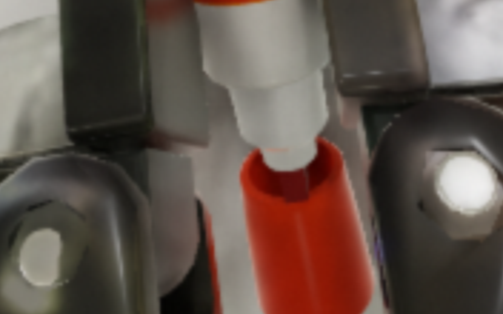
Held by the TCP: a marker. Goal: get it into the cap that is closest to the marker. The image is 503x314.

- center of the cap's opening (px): (290, 165)
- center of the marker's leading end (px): (297, 194)
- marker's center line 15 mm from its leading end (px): (277, 96)
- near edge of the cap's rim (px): (296, 195)
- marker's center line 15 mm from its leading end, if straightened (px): (277, 100)
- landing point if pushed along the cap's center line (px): (297, 196)

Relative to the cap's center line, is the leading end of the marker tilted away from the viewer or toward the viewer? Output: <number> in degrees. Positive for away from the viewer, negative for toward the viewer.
-3

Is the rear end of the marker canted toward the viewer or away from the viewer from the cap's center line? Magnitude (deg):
3° away

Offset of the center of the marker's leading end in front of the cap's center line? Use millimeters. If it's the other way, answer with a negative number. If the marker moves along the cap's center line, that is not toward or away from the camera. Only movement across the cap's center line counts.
6

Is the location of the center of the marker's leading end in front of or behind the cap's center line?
in front
